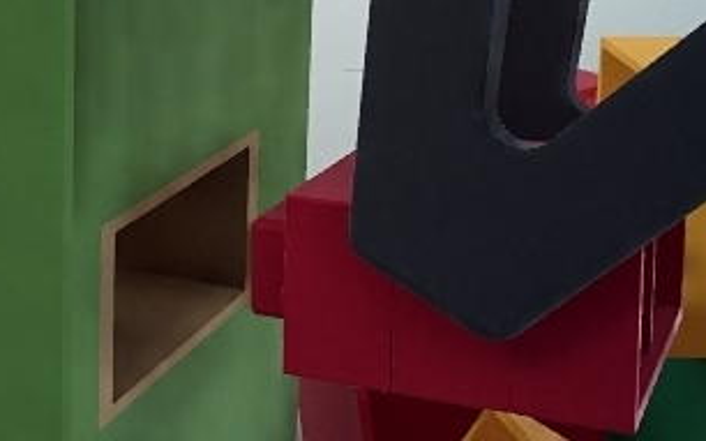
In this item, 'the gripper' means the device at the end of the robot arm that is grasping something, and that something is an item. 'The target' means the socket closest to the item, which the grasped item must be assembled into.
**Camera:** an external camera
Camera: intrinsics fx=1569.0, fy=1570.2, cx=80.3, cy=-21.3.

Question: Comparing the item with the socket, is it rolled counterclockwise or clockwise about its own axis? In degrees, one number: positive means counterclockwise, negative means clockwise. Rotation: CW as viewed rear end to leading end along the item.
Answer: -3
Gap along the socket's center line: 11.4 mm
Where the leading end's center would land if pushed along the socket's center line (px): (185, 214)
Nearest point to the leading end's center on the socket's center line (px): (295, 285)
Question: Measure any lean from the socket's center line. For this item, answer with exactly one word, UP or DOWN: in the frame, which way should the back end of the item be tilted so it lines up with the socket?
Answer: DOWN
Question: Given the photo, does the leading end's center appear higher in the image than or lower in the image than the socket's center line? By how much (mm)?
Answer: 4.8 mm higher
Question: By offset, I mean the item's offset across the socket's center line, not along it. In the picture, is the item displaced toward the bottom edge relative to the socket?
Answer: No
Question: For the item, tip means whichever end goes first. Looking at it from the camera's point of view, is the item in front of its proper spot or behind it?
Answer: front
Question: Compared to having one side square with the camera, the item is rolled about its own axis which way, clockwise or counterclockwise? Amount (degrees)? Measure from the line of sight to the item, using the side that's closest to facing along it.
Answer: 16° counterclockwise
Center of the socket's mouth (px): (186, 264)
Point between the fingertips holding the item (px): (470, 262)
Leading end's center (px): (295, 233)
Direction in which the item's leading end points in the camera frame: [-0.89, -0.05, 0.45]
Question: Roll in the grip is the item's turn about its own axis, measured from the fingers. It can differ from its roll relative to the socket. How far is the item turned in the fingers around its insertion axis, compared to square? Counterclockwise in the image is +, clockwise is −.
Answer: 7°
